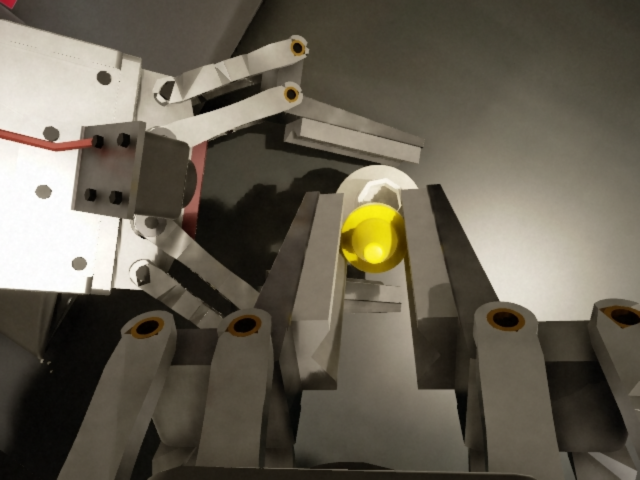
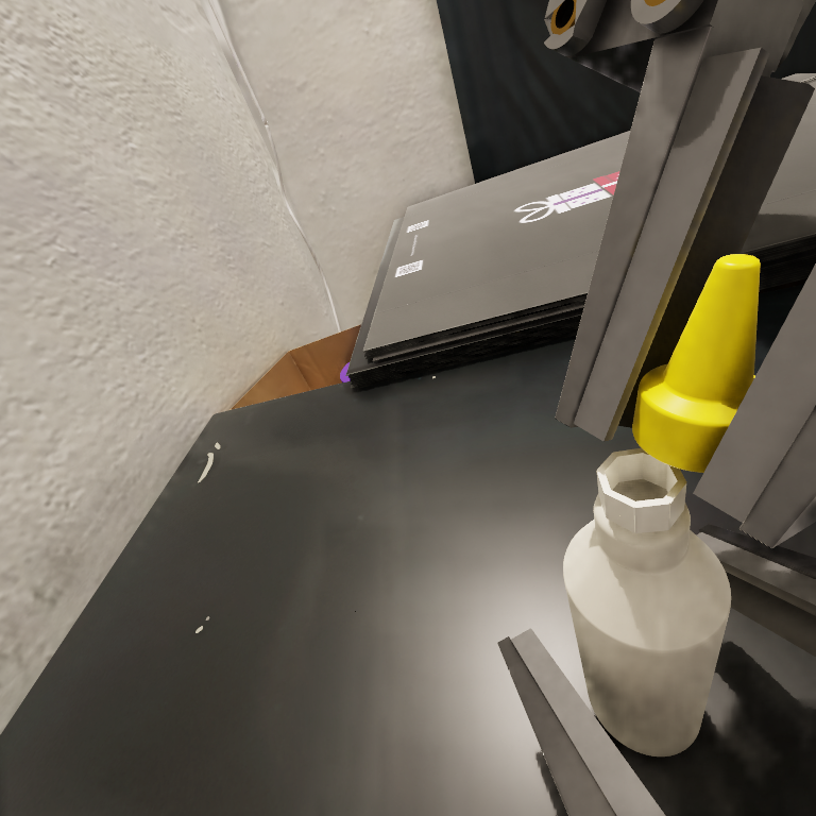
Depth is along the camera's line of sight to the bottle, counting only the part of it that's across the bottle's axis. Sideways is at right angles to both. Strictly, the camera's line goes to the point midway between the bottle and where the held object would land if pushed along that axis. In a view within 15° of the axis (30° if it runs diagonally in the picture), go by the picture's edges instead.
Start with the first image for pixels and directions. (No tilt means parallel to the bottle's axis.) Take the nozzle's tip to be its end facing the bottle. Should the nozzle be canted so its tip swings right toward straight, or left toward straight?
Left
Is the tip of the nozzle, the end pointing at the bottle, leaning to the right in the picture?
Yes
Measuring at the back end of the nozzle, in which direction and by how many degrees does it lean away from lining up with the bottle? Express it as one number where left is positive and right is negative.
+2°
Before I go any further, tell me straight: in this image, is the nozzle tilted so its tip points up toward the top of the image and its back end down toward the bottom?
Yes
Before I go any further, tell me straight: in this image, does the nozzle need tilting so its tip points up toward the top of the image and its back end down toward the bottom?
No
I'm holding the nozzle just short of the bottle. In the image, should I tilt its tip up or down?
Down
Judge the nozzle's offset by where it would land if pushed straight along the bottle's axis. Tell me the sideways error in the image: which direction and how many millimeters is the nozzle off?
Left, 2.4 mm
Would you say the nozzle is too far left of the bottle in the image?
Yes
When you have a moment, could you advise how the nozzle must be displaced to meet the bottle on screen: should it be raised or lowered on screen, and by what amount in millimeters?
Raised, 10.5 mm
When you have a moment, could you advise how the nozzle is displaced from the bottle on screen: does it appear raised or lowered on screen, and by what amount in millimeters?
Lowered, 10.5 mm
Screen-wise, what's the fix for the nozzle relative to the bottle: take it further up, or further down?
Take it further up on the screen.
